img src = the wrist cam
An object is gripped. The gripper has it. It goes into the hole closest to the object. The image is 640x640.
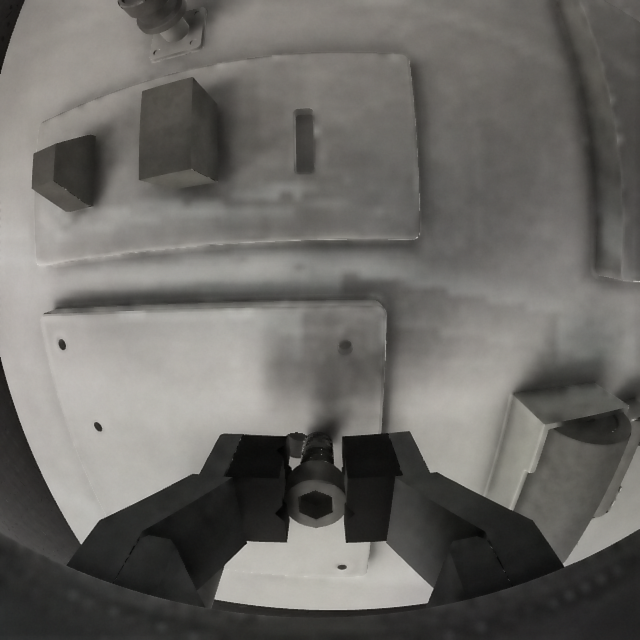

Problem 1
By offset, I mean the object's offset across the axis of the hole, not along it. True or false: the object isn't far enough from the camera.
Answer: True
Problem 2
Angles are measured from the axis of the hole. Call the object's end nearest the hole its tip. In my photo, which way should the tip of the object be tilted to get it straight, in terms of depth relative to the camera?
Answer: Toward the camera
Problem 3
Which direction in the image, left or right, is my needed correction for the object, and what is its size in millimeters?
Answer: Left, 5.6 mm
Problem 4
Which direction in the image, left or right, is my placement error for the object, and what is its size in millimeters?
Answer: Right, 5.6 mm
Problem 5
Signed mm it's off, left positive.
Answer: -5.6 mm
